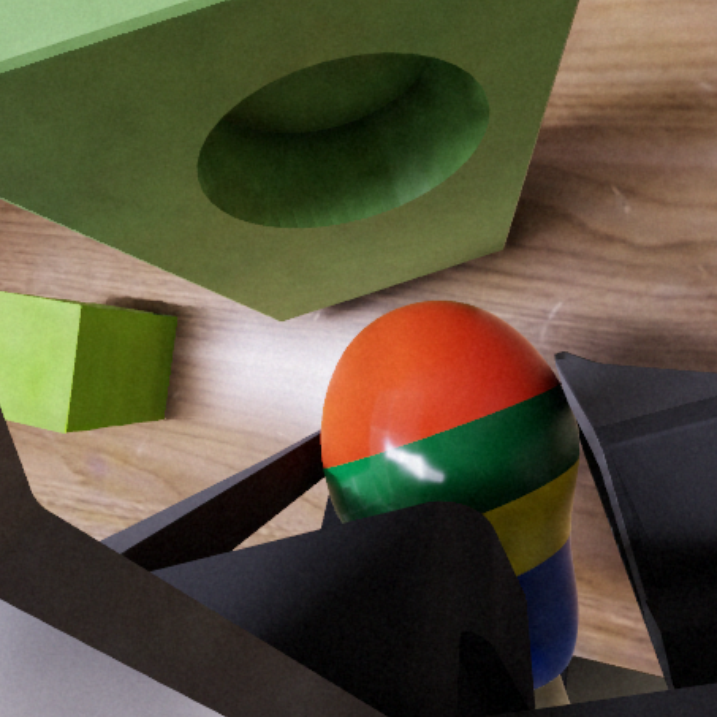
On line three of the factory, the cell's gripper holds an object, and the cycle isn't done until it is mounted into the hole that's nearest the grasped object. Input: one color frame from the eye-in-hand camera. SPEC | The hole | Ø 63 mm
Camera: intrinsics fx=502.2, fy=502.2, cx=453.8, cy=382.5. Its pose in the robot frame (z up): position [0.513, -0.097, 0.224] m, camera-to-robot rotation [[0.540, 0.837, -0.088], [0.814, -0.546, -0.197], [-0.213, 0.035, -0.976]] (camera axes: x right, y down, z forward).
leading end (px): (403, 308)
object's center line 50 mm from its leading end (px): (471, 504)
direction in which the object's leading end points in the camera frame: [-0.33, -0.95, 0.02]
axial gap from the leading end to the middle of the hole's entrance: 32 mm
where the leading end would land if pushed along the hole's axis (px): (364, 187)
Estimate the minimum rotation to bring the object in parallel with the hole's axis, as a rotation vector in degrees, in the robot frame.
[0, -1, -1]
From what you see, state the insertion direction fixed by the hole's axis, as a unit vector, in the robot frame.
[-0.97, 0.26, 0.00]
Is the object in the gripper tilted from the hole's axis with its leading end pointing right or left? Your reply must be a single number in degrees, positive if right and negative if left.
-0.9
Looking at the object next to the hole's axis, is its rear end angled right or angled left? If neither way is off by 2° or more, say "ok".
ok
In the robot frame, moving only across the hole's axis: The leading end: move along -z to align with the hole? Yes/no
no
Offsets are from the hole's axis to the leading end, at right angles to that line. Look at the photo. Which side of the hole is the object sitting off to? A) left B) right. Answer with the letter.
B
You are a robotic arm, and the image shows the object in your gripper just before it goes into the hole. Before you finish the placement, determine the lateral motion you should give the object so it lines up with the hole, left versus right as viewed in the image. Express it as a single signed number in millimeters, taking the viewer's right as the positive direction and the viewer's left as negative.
-1 mm
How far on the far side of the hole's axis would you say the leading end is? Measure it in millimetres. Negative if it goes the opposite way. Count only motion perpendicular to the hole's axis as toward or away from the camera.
13
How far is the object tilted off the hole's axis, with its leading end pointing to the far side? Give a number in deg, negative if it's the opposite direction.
-0.7
